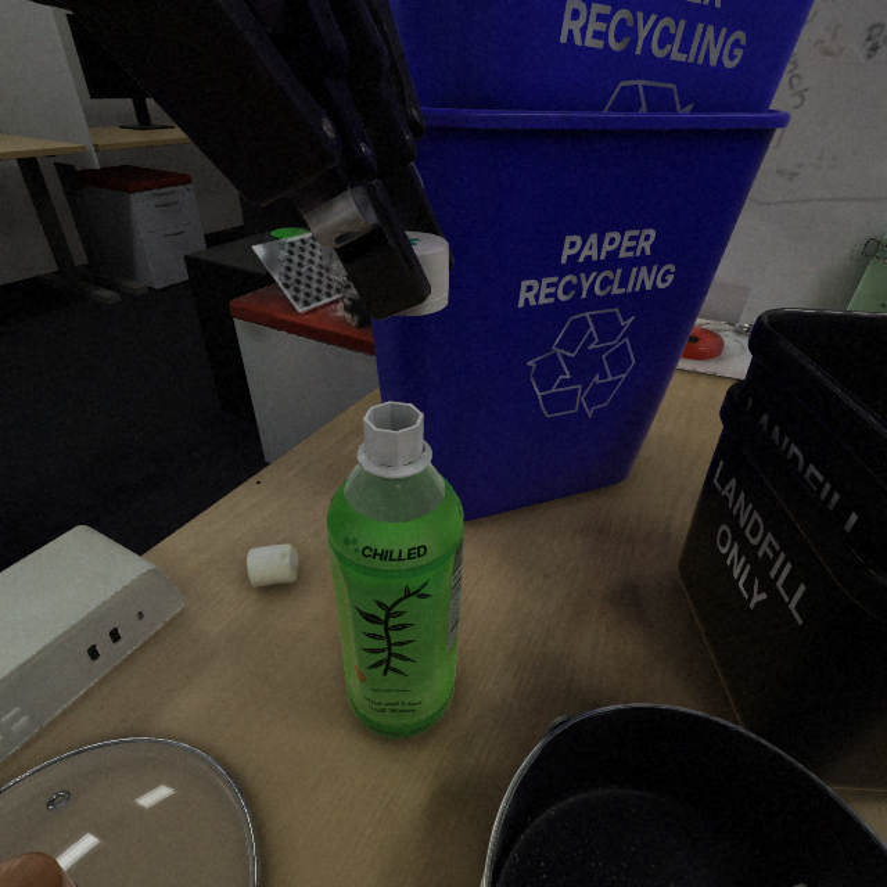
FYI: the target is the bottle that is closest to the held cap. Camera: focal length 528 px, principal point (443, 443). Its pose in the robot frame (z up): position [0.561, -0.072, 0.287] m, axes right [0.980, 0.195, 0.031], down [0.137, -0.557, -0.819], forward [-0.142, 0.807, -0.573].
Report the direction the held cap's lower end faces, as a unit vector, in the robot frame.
[0.01, 0.00, -1.00]

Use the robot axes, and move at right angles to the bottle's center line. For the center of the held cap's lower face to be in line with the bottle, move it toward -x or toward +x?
-x

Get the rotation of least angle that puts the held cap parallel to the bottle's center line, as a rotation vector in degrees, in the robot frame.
[0, 0, 0]

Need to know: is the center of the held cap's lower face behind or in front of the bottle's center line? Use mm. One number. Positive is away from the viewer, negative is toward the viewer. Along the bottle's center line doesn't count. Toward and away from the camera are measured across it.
-1
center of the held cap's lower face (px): (406, 301)
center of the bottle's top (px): (393, 416)
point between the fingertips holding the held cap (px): (418, 293)
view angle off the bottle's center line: 57.9 degrees
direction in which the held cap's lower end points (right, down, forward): [-0.02, 0.82, 0.57]
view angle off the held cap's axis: 70.4 degrees
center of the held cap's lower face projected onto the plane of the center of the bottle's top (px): (407, 417)
